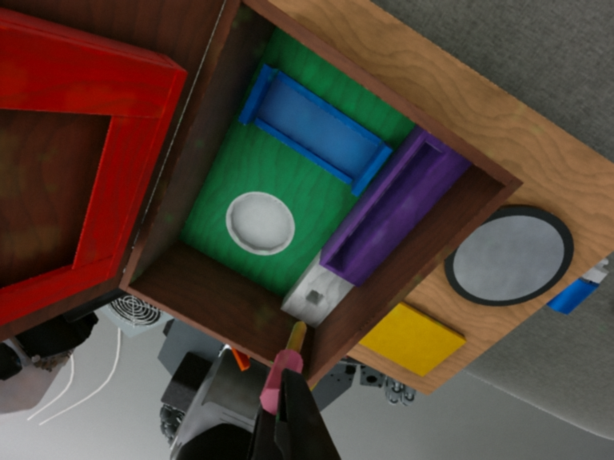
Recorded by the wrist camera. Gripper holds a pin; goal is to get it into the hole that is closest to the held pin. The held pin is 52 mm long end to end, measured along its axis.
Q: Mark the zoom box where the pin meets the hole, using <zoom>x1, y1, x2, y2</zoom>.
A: <zoom>250, 250, 370, 370</zoom>
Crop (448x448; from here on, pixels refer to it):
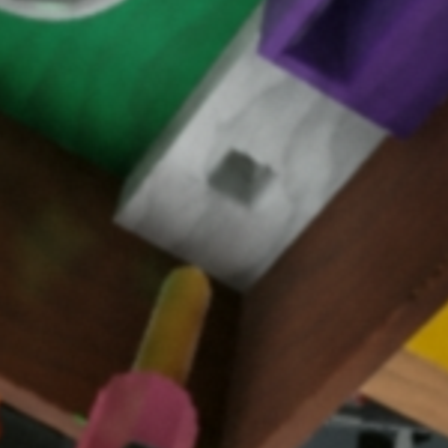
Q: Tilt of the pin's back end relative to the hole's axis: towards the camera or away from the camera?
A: towards
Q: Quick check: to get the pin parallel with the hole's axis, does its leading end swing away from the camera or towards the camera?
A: towards
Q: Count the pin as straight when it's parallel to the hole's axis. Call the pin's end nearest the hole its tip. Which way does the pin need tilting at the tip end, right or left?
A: Left
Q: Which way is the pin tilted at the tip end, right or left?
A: Right
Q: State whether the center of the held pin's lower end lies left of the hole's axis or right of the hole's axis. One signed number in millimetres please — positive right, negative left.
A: -4.6
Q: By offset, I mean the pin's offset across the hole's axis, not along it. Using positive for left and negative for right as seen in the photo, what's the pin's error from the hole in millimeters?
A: +4.6 mm
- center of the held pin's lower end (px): [191, 276]
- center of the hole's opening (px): [241, 179]
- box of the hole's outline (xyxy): [205, 148, 279, 208]
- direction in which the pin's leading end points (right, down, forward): [0.16, -0.24, 0.96]
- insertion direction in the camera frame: [0.13, -0.45, 0.88]
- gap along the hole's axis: 21.9 mm
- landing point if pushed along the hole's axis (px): [212, 173]
